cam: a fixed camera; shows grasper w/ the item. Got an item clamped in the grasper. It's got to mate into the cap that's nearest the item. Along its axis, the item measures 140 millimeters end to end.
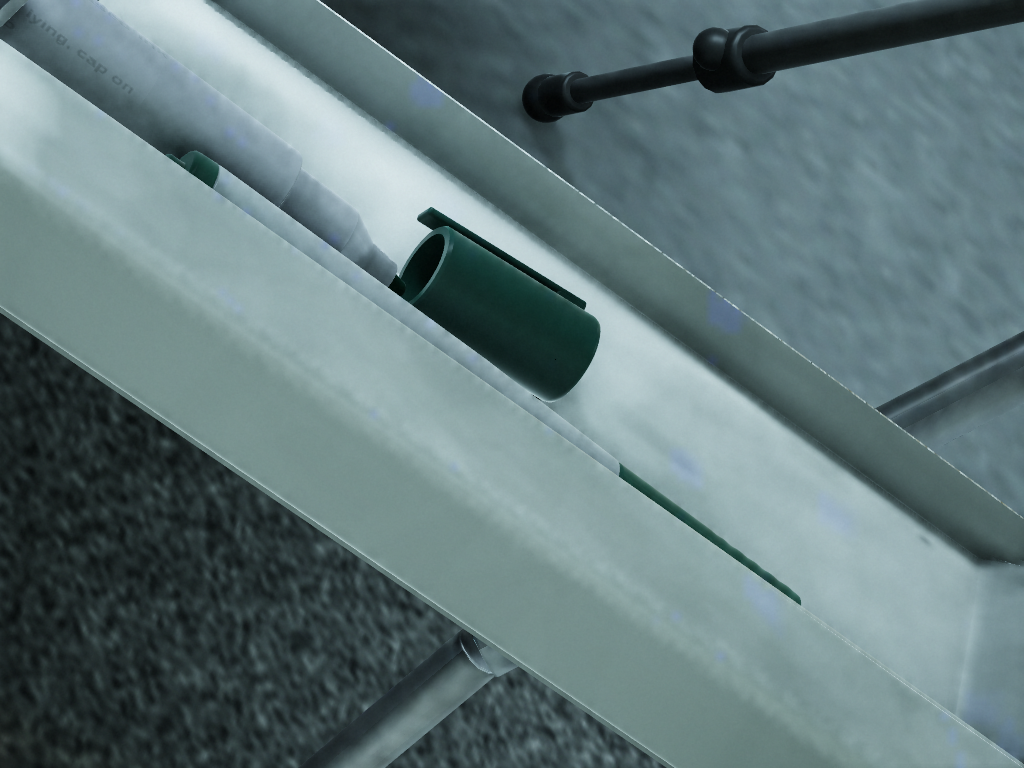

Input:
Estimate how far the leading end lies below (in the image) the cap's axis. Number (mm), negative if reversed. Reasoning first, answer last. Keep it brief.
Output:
Leading end at [402, 293], cap at [420, 268]
Gap along the axis ≈ 0.8 mm
Pushed straight in, it lands at [406, 295]
Its miss has a component of 30.5 px down in the image
Scale that way ≈ 5.77 px/mm
Offset = 30.5 / 5.77 = 5.3 mm
So: 5.3
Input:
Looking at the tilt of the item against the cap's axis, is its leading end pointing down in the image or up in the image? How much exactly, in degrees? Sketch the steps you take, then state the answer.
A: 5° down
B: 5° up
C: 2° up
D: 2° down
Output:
Leading end at [402, 293]
50 mm back along its center line: [179, 126]
If it were straight, that would be at [163, 148]
The difference has a component of 27.4 px up in the image
At about 5.94 px/mm, that's 27.4 / 5.94 = 4.6 mm
Its rear end leans asin(4.6 / 50) = 5° that way, so its leading end points down in the image
So: A
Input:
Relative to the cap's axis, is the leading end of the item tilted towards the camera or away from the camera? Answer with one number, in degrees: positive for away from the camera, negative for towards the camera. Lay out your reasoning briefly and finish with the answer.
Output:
Leading end at [402, 293]
50 mm back along its center line: [179, 126]
If it were straight, that would be at [163, 148]
The difference has a component of 0.5 px towards the camera
At about 1.61 px/mm, that's 0.5 / 1.61 = 0.3 mm
Its rear end leans asin(0.3 / 50) = 0° that way
So: 0
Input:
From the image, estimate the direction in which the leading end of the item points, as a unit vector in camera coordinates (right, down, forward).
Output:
[0.74, 0.55, 0.38]
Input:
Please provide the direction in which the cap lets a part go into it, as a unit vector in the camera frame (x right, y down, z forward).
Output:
[0.80, 0.48, 0.37]
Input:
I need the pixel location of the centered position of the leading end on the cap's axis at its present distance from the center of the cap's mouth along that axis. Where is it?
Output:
[417, 266]
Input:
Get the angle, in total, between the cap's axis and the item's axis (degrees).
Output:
5
